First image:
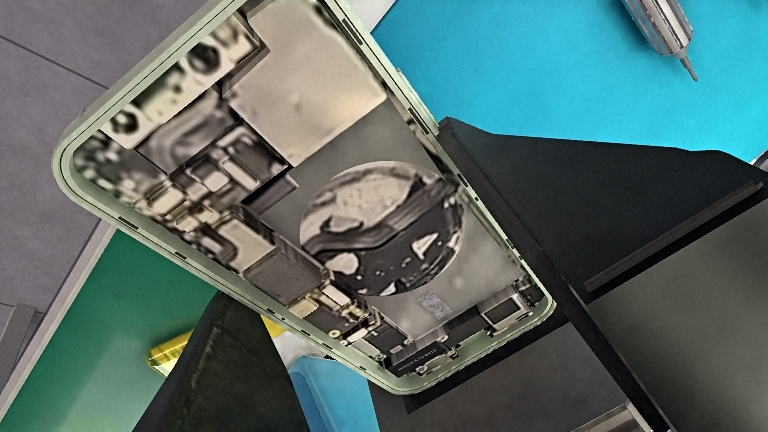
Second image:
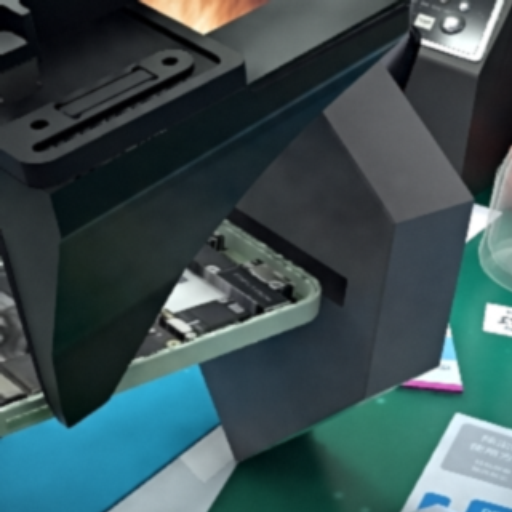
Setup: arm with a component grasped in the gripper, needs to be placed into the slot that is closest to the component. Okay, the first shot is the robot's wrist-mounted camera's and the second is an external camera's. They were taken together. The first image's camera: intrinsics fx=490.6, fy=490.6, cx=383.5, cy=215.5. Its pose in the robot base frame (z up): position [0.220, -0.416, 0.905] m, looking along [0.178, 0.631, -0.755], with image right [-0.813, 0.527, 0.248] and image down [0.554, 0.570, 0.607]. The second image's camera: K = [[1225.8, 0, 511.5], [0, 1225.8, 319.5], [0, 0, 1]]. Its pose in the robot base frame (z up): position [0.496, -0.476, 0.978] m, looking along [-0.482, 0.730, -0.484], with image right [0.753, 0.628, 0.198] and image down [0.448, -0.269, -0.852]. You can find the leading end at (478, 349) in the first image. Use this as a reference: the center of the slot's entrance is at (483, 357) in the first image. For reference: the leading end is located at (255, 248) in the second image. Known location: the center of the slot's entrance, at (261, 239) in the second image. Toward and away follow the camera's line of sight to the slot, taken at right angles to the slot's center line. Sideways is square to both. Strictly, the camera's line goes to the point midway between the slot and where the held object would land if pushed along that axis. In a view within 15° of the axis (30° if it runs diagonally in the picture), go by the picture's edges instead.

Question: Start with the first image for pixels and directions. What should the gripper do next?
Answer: Shift the component 2.5 mm towards the camera. Then slide it straight in.
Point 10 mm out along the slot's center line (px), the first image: (472, 346)
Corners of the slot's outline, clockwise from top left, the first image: (400, 392), (562, 297), (576, 317), (407, 414)
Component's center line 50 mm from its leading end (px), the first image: (411, 289)
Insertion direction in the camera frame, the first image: [0.53, 0.57, 0.63]
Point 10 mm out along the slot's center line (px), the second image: (234, 246)
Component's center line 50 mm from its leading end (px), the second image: (111, 291)
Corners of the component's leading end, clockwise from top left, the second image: (193, 196), (324, 282), (320, 304), (191, 217)
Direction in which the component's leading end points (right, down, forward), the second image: [0.61, -0.27, 0.74]
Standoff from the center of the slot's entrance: 2.3 mm
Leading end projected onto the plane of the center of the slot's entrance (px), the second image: (261, 247)
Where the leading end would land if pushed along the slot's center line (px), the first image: (480, 352)
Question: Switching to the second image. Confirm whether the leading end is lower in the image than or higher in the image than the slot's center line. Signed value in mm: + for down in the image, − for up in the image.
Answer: +2.2
